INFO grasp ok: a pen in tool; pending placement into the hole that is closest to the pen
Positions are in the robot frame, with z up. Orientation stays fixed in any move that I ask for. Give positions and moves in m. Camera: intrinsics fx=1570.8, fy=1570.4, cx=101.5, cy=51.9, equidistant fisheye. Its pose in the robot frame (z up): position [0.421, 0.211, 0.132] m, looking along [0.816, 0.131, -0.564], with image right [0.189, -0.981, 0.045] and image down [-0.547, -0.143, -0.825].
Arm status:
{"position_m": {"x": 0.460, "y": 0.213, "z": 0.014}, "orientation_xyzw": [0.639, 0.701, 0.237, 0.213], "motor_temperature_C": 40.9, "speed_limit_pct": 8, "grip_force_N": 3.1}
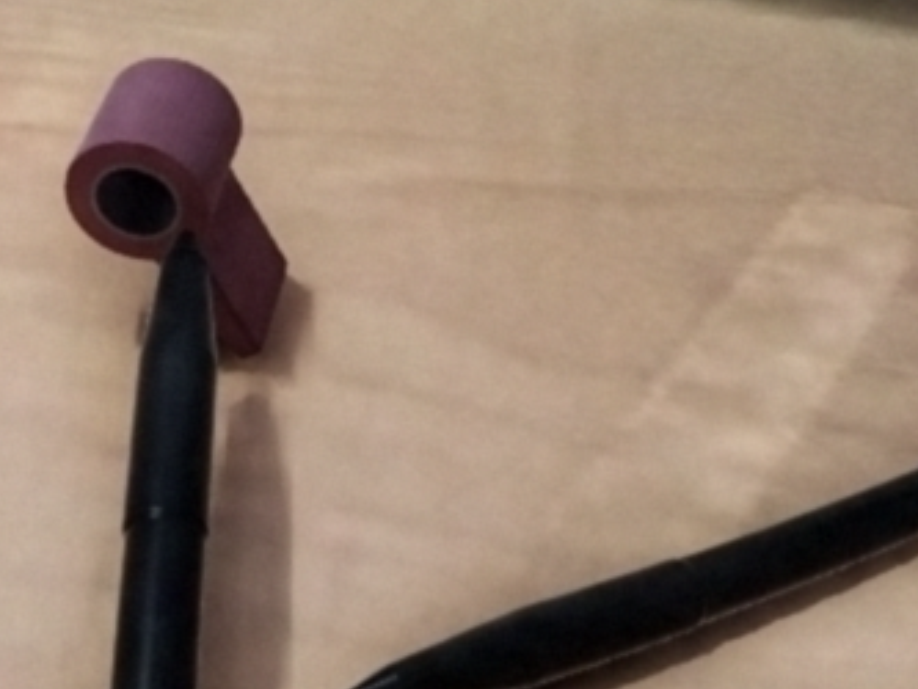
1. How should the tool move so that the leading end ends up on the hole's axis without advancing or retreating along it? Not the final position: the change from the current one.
{"x": 0.001, "y": 0.007, "z": 0.001}
